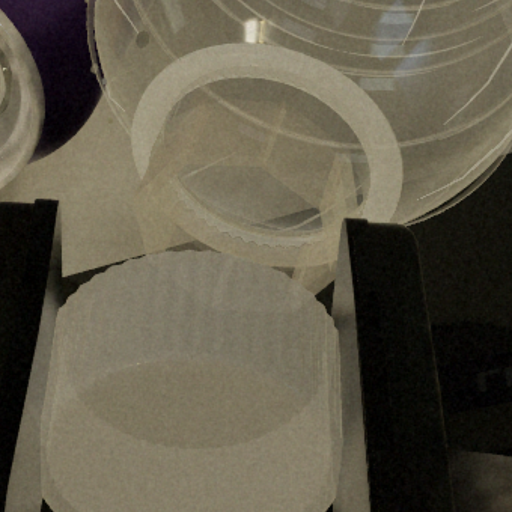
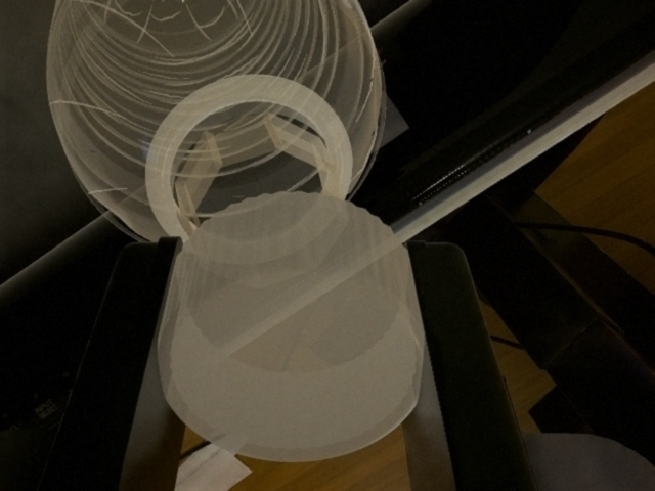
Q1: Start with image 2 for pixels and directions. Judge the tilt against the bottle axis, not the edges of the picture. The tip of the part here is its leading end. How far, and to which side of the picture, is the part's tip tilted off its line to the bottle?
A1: 13° to the right
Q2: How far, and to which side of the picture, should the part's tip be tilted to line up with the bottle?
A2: 13° to the left
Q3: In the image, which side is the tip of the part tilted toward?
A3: Right
